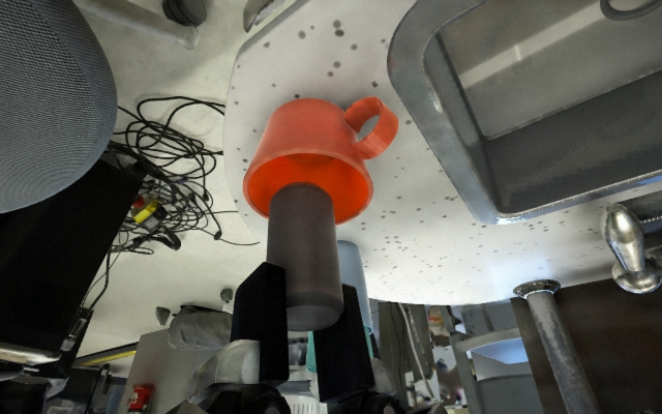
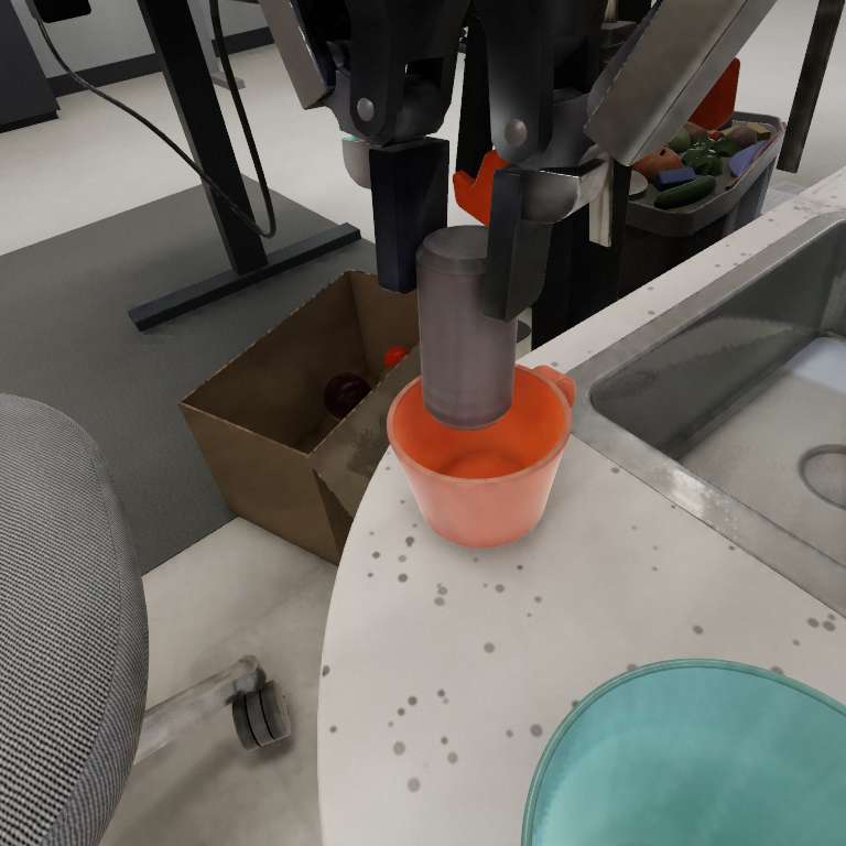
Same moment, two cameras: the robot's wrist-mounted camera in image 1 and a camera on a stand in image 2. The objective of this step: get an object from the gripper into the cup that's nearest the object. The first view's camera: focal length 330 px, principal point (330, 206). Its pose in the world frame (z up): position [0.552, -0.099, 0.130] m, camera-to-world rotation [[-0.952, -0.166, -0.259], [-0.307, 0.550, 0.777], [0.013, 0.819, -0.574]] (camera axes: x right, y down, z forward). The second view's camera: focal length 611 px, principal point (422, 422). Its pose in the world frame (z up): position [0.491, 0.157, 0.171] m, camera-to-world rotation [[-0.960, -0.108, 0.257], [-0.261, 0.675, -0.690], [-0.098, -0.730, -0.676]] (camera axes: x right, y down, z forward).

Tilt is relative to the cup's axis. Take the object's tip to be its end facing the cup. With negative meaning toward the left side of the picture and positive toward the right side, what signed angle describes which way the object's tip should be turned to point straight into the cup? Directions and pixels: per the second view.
+3°
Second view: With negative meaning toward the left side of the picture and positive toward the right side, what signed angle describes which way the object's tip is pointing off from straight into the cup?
-3°
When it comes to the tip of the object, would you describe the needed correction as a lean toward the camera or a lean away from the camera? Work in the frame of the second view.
Away
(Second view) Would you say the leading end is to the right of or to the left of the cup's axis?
left
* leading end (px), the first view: (301, 200)
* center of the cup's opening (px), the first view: (308, 196)
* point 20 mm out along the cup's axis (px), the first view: (307, 234)
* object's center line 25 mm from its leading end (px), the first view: (302, 248)
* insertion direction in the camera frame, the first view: [-0.01, -0.82, 0.57]
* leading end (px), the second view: (467, 407)
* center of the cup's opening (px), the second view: (477, 414)
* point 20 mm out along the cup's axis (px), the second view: (475, 364)
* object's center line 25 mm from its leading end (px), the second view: (467, 338)
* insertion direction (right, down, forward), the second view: [0.10, 0.73, 0.68]
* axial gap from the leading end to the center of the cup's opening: 3 mm
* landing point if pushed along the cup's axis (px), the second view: (467, 414)
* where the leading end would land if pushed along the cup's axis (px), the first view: (301, 195)
